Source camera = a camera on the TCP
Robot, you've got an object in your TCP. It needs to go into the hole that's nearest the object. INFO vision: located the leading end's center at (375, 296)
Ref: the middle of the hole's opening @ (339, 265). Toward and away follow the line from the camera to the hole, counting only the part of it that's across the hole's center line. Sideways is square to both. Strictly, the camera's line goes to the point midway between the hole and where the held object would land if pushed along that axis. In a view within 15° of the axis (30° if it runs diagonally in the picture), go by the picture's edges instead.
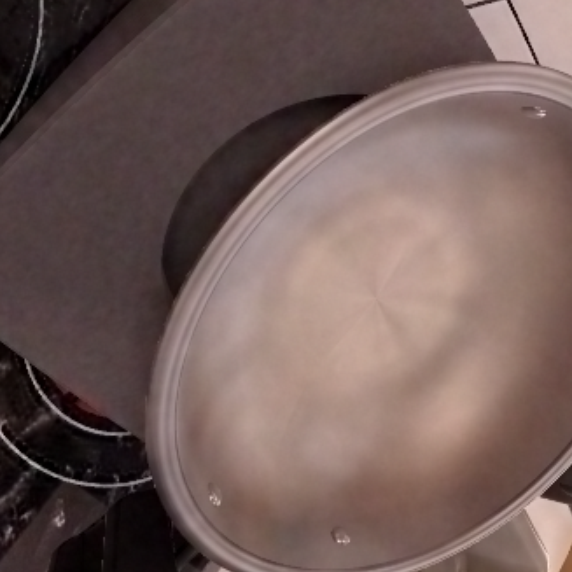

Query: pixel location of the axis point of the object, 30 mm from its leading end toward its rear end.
(460, 381)
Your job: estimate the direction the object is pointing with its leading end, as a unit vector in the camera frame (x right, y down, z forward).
[-0.28, -0.40, 0.87]
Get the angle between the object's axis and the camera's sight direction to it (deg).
40°
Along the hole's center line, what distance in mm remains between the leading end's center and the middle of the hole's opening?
16 mm
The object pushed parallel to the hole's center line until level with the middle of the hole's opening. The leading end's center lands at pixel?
(352, 253)
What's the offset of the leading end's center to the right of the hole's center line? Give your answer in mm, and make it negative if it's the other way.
4
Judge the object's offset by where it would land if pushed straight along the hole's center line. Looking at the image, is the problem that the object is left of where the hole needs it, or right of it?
It's right of it.
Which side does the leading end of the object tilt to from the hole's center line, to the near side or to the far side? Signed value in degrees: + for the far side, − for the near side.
1
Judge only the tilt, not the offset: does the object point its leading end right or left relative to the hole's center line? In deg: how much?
left, 11°
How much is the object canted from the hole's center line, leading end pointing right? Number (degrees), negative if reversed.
-11
